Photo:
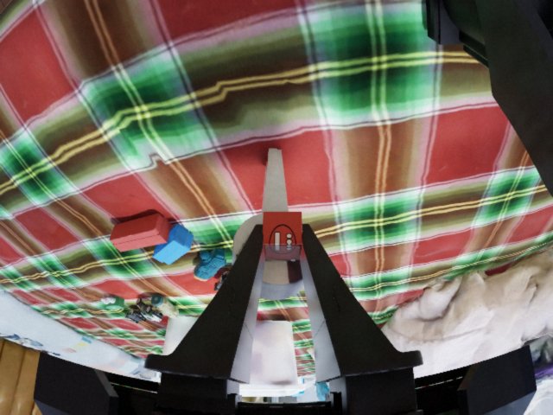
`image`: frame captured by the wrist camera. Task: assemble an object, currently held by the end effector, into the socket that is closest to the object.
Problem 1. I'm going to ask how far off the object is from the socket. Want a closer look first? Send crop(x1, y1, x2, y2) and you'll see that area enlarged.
crop(220, 190, 320, 290)
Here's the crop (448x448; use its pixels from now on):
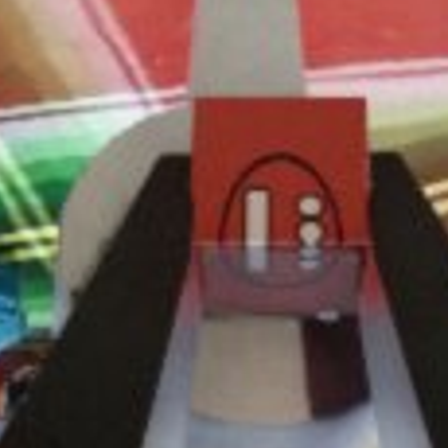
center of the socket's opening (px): [255, 248]
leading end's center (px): [278, 244]
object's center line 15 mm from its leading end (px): [280, 178]
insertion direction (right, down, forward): [-0.15, 0.65, 0.74]
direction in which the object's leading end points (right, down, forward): [0.01, 0.55, 0.84]
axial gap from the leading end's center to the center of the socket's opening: 4.8 mm
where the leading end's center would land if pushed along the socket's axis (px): [271, 267]
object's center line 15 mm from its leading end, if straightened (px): [303, 162]

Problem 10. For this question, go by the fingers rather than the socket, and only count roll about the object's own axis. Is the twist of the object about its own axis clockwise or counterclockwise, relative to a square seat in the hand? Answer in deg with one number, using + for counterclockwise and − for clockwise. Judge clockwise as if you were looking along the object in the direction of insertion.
-1

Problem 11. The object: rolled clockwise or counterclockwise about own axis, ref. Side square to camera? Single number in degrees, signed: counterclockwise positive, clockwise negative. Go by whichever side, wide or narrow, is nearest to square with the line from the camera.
+1

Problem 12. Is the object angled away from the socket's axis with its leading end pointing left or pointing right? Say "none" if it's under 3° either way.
right

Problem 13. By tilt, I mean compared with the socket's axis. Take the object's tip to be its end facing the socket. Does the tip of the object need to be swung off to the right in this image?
No.

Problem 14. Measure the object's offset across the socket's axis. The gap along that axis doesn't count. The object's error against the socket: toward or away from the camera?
Toward

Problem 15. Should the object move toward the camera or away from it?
away

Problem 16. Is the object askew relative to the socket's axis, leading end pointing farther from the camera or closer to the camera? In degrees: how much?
farther, 10°
